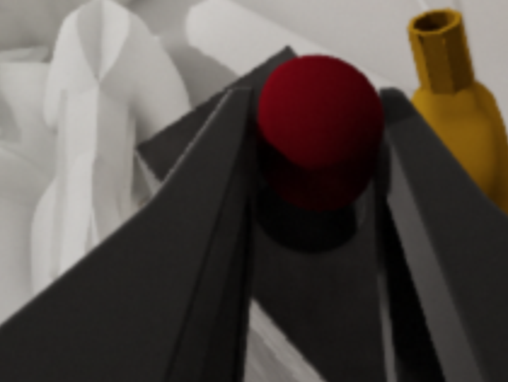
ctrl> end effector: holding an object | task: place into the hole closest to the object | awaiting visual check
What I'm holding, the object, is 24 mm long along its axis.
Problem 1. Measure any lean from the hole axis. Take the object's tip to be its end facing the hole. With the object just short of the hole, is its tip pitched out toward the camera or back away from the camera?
Back away from the camera
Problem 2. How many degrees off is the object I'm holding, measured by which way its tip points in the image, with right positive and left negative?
-4°
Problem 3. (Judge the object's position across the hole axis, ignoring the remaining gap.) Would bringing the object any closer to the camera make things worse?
No
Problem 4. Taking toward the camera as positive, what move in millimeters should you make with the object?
1.3 mm
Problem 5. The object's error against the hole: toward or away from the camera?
Away
